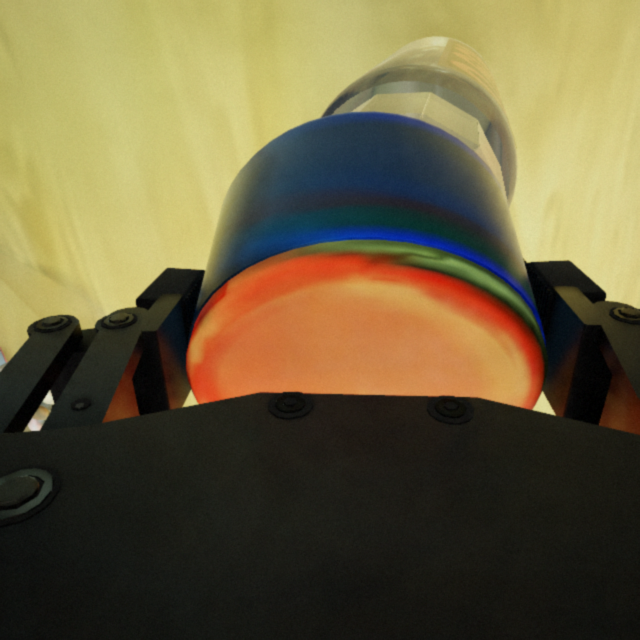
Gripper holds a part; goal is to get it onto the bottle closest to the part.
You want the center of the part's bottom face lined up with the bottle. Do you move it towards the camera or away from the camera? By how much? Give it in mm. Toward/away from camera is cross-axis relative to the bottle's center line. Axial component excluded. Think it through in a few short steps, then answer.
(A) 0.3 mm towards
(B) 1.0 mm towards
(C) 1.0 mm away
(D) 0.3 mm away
Leading end at (361, 247), bottle at (389, 230)
Gap along the axis ≈ 17.4 mm
Pushed straight on, it lands at (372, 220)
Its miss has a component of 3.7 px towards the camera
Scale that way ≈ 3.77 px/mm
Offset = 3.7 / 3.77 = 1.0 mm
Final answer: C
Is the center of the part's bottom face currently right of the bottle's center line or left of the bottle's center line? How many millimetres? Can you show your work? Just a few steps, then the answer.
Leading end at (361, 247), bottle at (389, 230)
Gap along the axis ≈ 17.4 mm
Pushed straight on, it lands at (372, 220)
Its miss has a component of 19.3 px left
Scale that way ≈ 3.98 px/mm
Offset = 19.3 / 3.98 = 4.8 mm
Final answer: left, 4.8 mm
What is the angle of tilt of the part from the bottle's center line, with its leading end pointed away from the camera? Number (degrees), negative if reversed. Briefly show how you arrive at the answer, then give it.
Leading end at (361, 247)
30 mm back along its center line: (361, 350)
If it were straight, that would be at (332, 314)
The difference has a component of 28.0 px away from the camera
At about 4.6 px/mm, that's 28.0 / 4.6 = 6.1 mm
Its back end leans asin(6.1 / 30) = 12° that way, so its leading end points towards the camera
Final answer: -12
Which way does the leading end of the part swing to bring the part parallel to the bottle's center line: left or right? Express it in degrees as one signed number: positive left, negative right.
-14
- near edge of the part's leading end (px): (417, 116)
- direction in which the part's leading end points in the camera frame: [0.05, -0.73, 0.68]
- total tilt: 18°
